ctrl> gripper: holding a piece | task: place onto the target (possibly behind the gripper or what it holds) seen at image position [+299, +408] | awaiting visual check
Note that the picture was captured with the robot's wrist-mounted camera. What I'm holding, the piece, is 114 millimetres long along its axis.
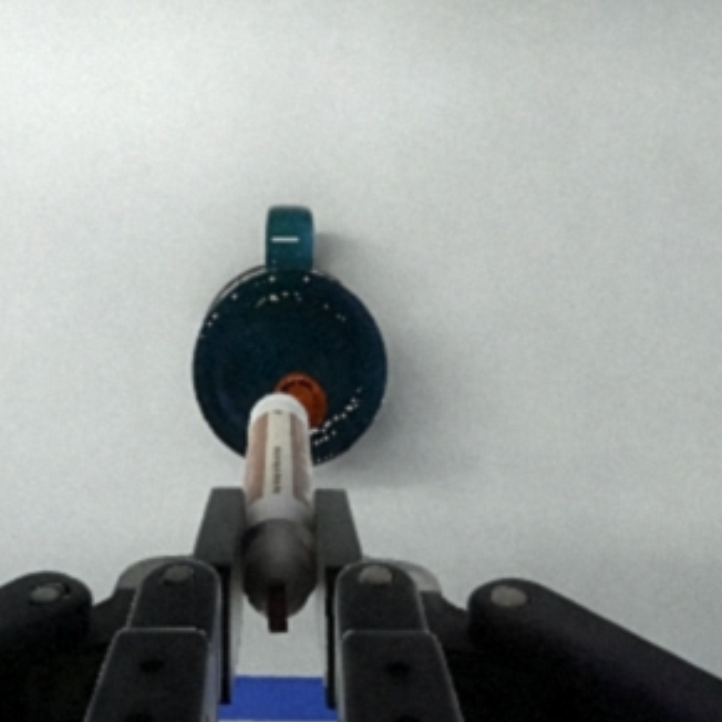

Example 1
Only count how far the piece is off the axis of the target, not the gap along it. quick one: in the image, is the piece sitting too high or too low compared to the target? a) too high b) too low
b
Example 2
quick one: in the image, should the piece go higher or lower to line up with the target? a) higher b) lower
a
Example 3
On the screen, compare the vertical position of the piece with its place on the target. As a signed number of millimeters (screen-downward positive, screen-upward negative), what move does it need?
-2.3 mm
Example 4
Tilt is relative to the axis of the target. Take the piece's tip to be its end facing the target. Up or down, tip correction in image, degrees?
Down 5°
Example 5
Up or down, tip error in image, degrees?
Up 5°
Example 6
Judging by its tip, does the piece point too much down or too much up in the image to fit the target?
up
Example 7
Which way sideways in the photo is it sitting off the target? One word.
left
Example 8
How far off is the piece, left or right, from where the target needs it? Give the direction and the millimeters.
7.1 mm left
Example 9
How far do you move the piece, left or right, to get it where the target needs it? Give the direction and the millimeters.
7.1 mm right
